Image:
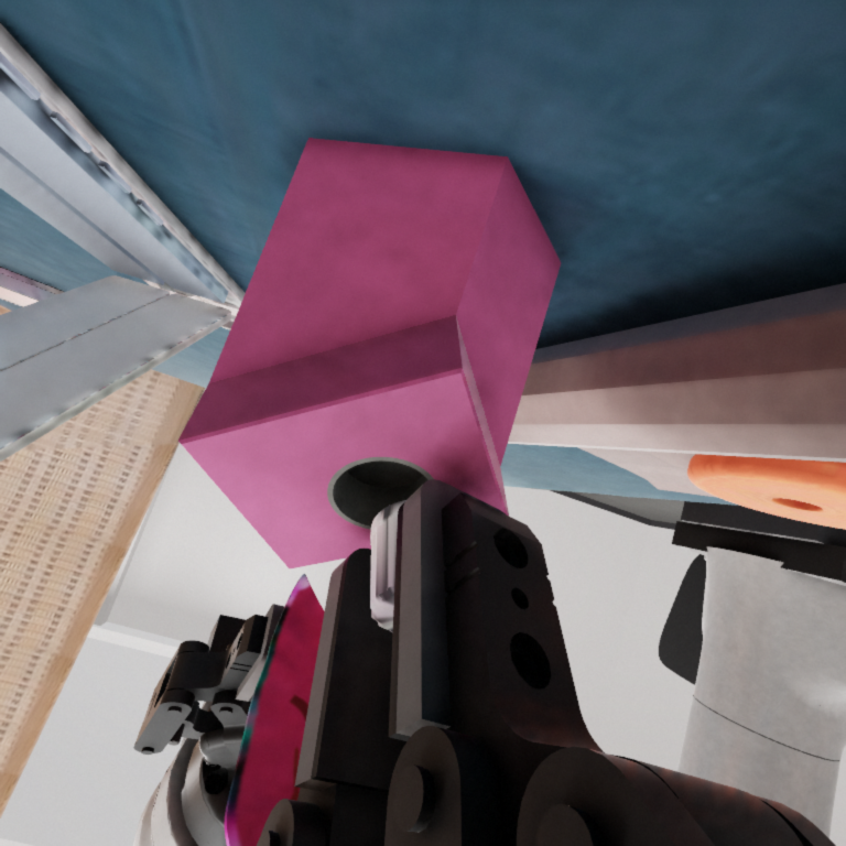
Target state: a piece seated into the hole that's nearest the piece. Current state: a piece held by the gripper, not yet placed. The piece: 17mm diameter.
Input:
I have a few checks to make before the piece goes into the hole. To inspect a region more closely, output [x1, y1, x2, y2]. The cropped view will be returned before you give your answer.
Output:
[300, 380, 540, 620]
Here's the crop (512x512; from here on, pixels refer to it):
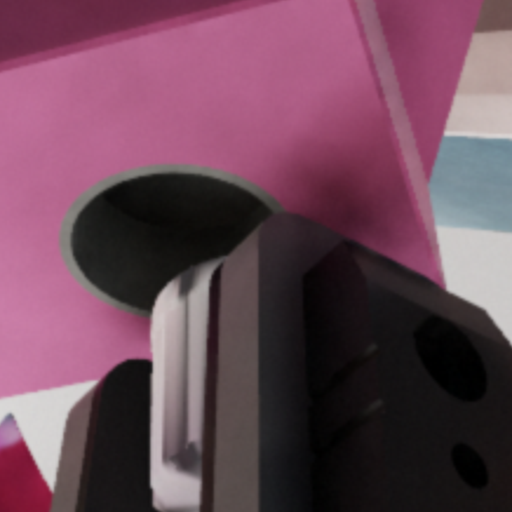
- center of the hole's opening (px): (179,248)
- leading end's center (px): (245,321)
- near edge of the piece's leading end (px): (249,254)
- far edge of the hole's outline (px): (179,314)
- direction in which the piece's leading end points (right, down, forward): [-0.03, -0.59, 0.81]
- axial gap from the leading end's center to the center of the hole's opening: 3 mm
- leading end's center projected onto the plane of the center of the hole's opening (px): (245,291)
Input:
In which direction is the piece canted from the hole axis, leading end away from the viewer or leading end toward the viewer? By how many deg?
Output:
5 degrees away
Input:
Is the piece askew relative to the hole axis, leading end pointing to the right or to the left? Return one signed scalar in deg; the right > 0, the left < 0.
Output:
-1
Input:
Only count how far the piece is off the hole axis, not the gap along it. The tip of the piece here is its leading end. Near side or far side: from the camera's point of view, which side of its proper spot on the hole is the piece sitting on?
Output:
Far side
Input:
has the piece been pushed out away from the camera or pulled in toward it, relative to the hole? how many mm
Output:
pushed out away from the camera, 6 mm
